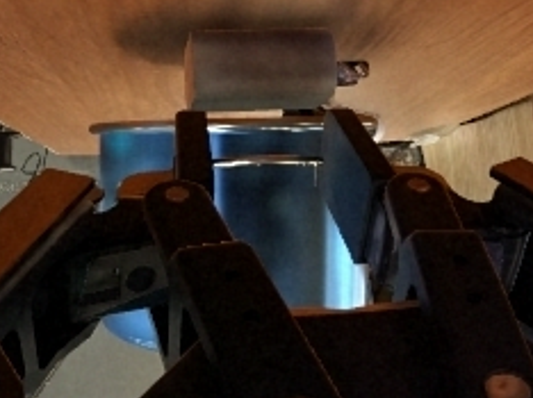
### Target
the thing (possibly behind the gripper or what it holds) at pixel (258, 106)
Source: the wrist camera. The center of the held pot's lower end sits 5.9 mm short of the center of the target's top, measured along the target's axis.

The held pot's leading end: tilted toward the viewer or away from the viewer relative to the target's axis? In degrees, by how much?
toward, 6°
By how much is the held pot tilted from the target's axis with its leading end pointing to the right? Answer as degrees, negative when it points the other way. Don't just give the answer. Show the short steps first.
Leading end at [233, 123]
30 mm back along its center line: [234, 212]
If it were straight, that would be at [237, 212]
The difference has a component of 3.1 px to the left
At about 3.0 px/mm, that's 3.1 / 3.0 = 1.0 mm
Its rear end leans asin(1.0 / 30) = 2° that way, so its leading end points to the right
Answer: 2
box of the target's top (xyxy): [185, 95, 337, 114]
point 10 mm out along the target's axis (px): [259, 135]
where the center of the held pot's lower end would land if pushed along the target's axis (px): [232, 106]
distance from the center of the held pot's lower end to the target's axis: 9.0 mm
